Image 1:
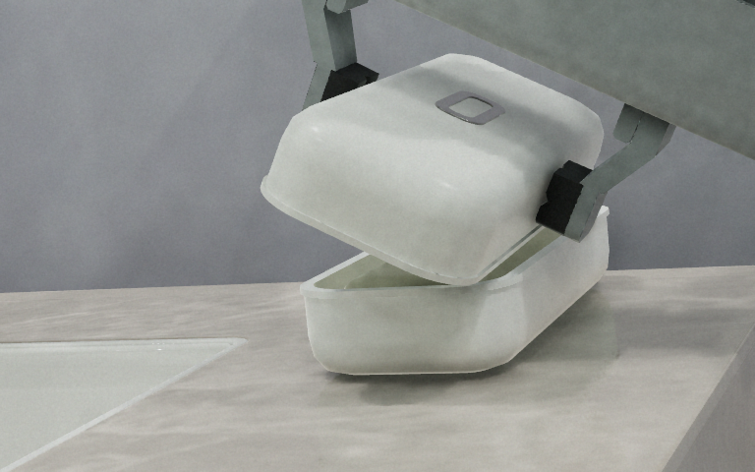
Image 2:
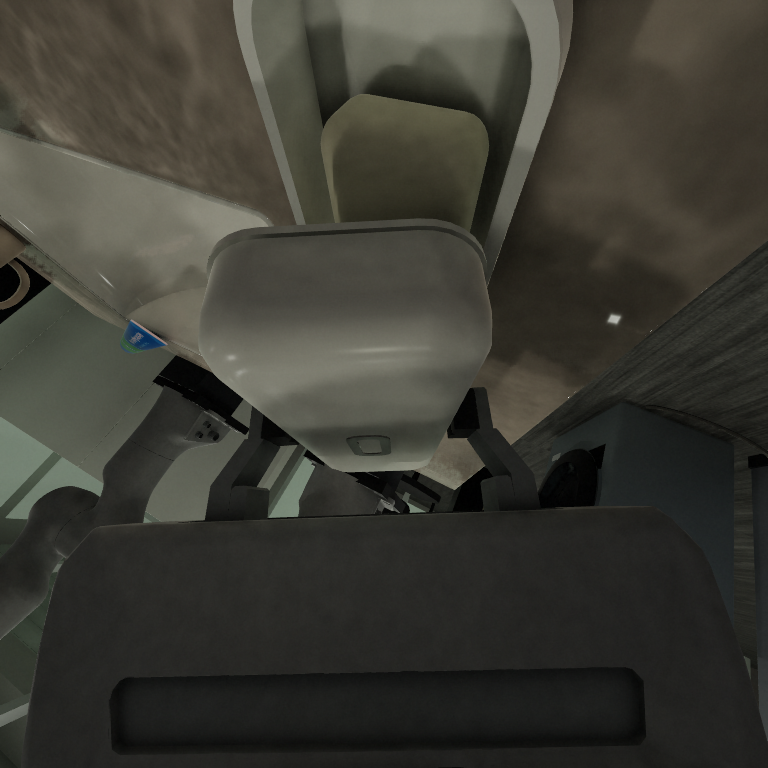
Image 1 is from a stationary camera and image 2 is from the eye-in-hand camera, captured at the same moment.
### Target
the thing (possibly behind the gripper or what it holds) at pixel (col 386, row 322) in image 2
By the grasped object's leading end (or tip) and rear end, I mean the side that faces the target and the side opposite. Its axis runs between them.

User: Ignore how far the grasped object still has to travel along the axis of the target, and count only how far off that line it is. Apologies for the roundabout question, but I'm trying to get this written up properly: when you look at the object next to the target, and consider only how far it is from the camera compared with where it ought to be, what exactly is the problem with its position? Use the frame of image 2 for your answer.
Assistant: It's too far from the camera
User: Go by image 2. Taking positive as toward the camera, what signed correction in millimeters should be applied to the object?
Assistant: +16.1 mm
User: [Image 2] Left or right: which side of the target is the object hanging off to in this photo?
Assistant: right
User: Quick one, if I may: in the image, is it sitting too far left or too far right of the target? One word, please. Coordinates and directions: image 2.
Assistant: right
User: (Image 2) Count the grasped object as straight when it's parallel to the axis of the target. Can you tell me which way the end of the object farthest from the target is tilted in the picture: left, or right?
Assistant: Right
